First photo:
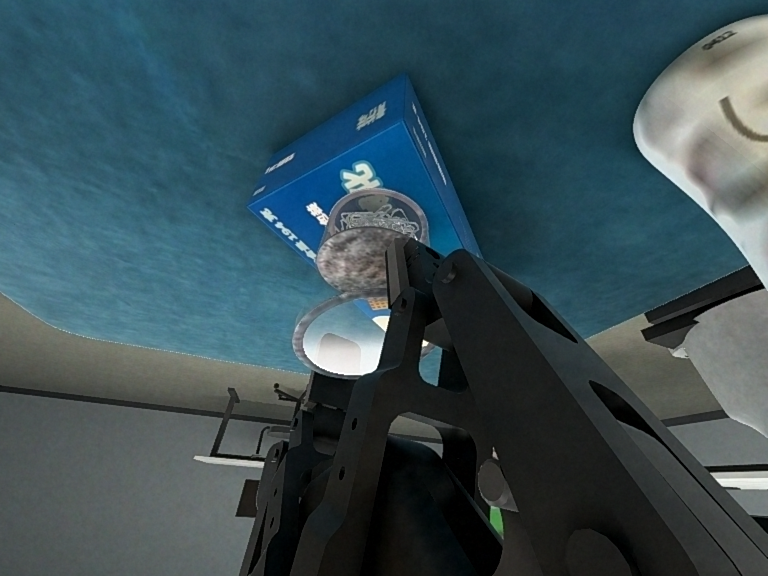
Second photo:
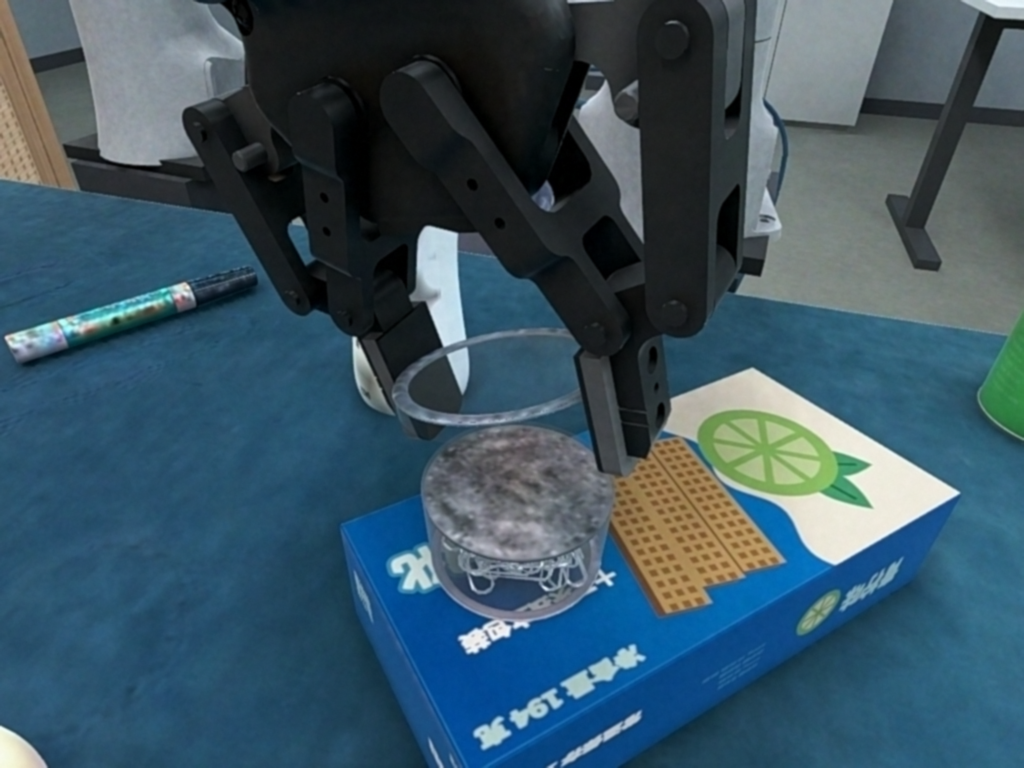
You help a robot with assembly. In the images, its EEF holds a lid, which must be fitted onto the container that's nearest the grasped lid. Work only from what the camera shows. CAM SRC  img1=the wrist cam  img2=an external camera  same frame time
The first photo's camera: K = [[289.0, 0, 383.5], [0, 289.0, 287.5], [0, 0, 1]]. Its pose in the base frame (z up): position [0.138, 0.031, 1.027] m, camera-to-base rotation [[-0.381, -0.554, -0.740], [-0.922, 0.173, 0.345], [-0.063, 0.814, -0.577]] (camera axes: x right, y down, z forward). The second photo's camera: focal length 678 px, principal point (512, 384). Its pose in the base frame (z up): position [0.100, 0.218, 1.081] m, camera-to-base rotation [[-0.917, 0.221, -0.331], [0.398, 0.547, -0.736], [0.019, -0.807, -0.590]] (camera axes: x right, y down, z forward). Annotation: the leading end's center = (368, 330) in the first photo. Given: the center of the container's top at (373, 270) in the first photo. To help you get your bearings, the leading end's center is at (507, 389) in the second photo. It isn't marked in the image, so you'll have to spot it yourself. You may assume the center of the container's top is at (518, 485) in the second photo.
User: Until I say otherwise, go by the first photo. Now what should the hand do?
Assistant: Swing the lid's rear end 11° to the left and 11° further from the camera, pivoting on its leading end. Move the lid 3.9 mm further from the camera. Then push it straight on.
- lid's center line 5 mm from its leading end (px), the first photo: (370, 340)
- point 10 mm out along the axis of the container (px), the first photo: (372, 286)
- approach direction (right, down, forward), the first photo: [0.06, -0.81, 0.58]
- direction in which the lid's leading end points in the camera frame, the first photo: [-0.15, -0.70, 0.70]
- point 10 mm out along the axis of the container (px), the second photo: (518, 460)
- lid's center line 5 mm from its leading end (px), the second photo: (504, 372)
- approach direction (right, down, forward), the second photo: [-0.02, 0.81, 0.59]
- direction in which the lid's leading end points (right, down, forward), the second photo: [0.15, 0.90, 0.40]
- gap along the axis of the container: 35.5 mm
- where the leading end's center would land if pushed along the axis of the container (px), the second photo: (505, 483)
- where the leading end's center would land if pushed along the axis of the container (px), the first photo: (375, 265)
